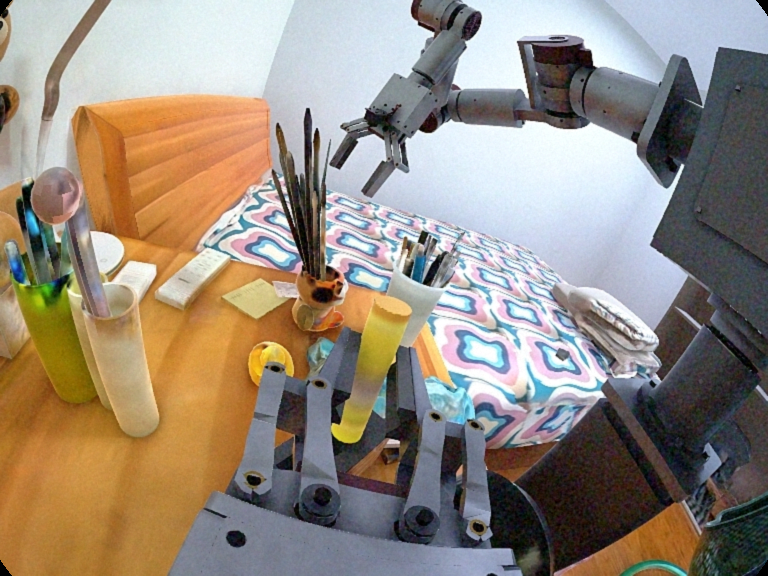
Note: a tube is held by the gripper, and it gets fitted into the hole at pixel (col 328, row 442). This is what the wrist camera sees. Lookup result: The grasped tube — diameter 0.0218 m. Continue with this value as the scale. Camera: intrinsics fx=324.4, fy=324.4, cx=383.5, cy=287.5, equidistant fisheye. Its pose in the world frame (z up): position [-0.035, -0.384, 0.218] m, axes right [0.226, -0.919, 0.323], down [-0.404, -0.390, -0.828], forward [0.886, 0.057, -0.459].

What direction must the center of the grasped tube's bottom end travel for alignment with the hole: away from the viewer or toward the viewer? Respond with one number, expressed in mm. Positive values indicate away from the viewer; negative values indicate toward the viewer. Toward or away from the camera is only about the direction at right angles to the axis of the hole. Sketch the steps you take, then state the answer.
Lower end at (346, 431), hole at (328, 442)
Gap along the axis ≈ 9.1 mm
Pushed straight in, it lands at (343, 438)
Its miss has a component of 9.8 px away from the viewer
Scale that way ≈ 1.11 px/mm
Offset = 9.8 / 1.11 = 8.8 mm
So: -8.8

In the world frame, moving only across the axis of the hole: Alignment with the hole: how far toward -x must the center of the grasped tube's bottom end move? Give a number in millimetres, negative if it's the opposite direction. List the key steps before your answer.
Move to the right ≈ -8.4 mm, along [0.01, -1.00, 0.00]
Move away from the viewer ≈ -8.9 mm, along [1.00, 0.01, 0.00]
x: -8.4 × 0.01 + -8.9 × 1.0 = -9.0 mm
So: 9.0

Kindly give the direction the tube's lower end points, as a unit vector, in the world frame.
[-0.13, -0.05, -0.99]

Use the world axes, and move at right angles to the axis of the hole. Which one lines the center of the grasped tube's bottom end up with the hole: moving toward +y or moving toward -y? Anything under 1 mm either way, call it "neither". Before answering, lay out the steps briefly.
Move to the right ≈ -8.4 mm, along [0.01, -1.00, 0.00]
Move away from the viewer ≈ -8.9 mm, along [1.00, 0.01, 0.00]
y: -8.4 × -1.0 + -8.9 × 0.01 = 8.3 mm
So: +y

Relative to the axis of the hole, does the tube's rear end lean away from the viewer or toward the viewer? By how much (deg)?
Away, 7°

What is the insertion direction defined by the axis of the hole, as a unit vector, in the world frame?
[0.00, 0.00, -1.00]

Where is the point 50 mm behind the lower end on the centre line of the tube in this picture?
(366, 379)

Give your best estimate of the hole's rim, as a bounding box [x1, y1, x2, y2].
[312, 429, 344, 456]

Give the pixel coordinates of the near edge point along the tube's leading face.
(341, 442)

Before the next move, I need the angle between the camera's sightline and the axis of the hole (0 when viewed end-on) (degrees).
34°

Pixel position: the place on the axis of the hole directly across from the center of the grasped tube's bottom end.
(331, 436)

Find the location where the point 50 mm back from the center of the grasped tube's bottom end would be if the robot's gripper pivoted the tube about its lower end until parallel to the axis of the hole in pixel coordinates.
(366, 387)
